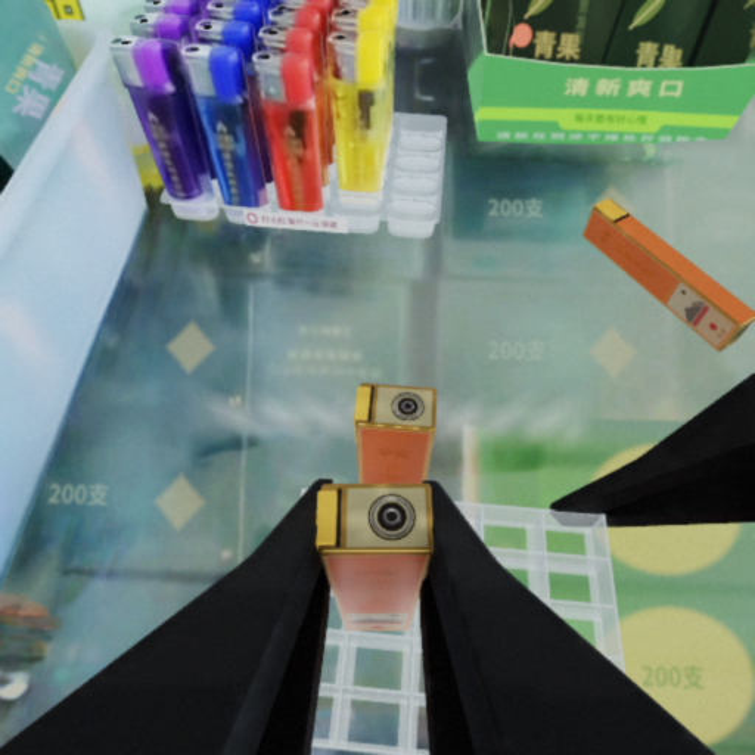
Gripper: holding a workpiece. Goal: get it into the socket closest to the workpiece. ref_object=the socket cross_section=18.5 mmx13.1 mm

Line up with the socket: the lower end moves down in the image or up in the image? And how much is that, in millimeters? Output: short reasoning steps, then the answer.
Lower end at (377, 609), socket at (382, 609)
Gap along the axis ≈ 12.0 mm
Pushed straight in, it lands at (377, 618)
Its miss has a component of 9.1 px down in the image
Scale that way ≈ 3.64 px/mm
Offset = 9.1 / 3.64 = 2.5 mm
=> up, 2.5 mm
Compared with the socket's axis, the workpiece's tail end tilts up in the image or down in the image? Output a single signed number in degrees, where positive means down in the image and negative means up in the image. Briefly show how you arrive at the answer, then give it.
Lower end at (377, 609)
50 mm back along its center line: (376, 565)
If it were straight, that would be at (379, 552)
The difference has a component of 13.0 px down in the image
At about 5.02 px/mm, that's 13.0 / 5.02 = 2.6 mm
Its tail end leans asin(2.6 / 50) = 3° that way, so its lower end points up in the image
=> 3
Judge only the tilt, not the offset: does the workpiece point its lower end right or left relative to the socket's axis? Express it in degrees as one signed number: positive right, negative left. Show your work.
Lower end at (377, 609)
50 mm back along its center line: (376, 565)
If it were straight, that would be at (379, 552)
The difference has a component of 2.2 px left
At about 5.01 px/mm, that's 2.2 / 5.01 = 0.4 mm
Its tail end leans asin(0.4 / 50) = 0° that way
=> 0
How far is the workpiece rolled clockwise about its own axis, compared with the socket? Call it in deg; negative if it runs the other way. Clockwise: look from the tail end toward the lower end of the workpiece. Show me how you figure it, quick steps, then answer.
Across its lower end, its midline runs from (345, 609) to (409, 608)
Matched to the socket, that would run from (345, 606) to (409, 612)
So it's rolled about 6° counterclockwise
=> -6
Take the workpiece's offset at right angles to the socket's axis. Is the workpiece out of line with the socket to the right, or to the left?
left
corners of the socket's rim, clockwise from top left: (353, 583), (415, 589), (413, 636), (348, 630)
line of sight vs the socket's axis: 12°
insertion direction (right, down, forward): [-0.01, 0.56, 0.83]
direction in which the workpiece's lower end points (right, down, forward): [0.00, 0.51, 0.86]
